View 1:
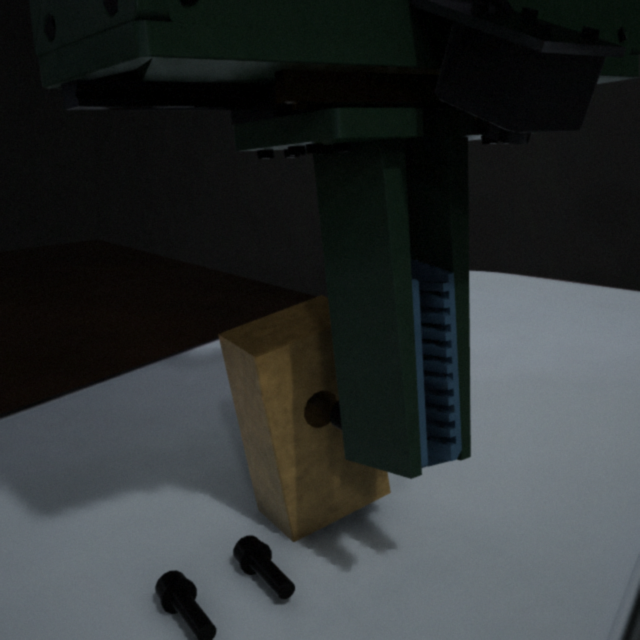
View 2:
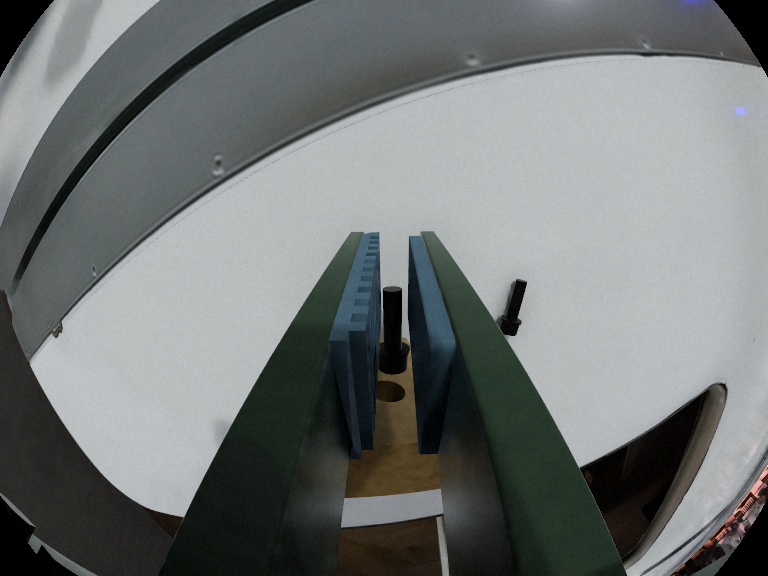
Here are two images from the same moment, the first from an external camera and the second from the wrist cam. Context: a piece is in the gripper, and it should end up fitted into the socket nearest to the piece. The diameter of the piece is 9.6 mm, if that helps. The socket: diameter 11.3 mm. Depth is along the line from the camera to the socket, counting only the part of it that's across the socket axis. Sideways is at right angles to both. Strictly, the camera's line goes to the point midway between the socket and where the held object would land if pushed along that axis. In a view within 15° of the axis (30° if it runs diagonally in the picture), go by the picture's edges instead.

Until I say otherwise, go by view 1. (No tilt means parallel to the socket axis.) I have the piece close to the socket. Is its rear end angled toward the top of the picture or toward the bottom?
Top

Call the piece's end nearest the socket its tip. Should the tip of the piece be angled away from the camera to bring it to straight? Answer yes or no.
yes

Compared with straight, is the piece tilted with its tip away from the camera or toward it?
It's tilted with its tip toward the camera.

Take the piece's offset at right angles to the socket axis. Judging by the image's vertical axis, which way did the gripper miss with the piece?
Up

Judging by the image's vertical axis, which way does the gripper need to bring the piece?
Down

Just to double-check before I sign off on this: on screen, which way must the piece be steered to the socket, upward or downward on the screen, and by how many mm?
Downward, 2.1 mm

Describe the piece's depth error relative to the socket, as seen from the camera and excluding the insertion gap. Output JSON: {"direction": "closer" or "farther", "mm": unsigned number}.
{"direction": "closer", "mm": 1.5}

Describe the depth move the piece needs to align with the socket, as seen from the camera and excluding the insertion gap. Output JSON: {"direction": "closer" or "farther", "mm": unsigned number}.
{"direction": "farther", "mm": 1.5}
